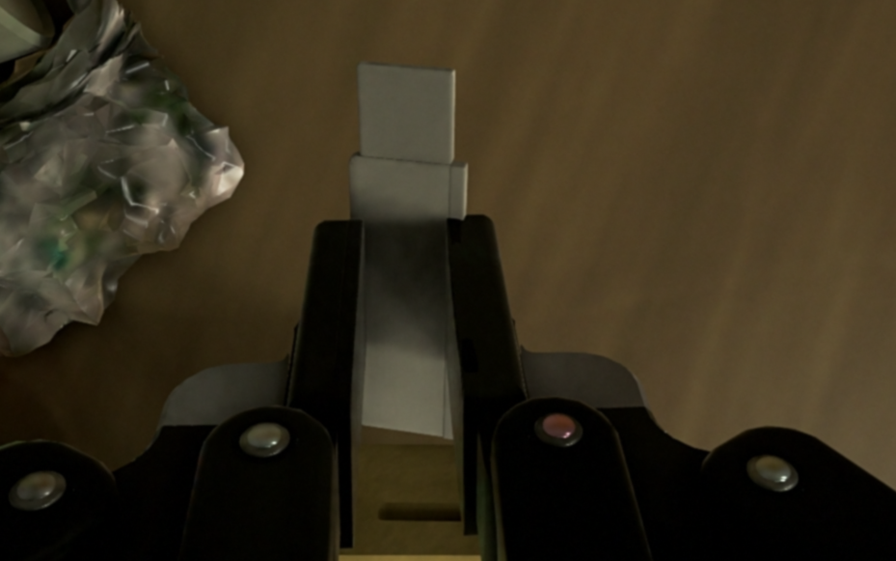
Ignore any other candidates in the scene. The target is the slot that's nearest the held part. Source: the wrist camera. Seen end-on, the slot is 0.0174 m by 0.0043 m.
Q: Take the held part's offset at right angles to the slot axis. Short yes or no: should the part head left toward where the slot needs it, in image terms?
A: No
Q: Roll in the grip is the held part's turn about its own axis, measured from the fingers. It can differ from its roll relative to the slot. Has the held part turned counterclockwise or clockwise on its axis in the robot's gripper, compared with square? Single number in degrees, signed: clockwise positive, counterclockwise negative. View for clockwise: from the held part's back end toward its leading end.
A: 15
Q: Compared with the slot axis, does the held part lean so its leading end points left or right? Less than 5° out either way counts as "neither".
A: neither
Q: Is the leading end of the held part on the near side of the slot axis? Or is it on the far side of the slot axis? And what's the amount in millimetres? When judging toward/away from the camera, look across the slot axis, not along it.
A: 0.5 mm to the near side
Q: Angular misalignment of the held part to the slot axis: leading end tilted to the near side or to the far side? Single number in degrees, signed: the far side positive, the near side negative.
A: 1
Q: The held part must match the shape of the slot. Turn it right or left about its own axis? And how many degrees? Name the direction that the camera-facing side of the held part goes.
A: 13° right
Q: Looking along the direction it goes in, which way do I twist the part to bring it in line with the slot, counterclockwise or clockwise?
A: Twist it 13° counterclockwise.
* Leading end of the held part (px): [407, 428]
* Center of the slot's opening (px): [432, 512]
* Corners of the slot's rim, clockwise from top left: [378, 502], [486, 502], [487, 521], [377, 521]
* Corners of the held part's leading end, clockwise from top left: [360, 416], [458, 431], [455, 440], [356, 425]
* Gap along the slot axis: 17.1 mm
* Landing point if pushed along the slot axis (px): [405, 513]
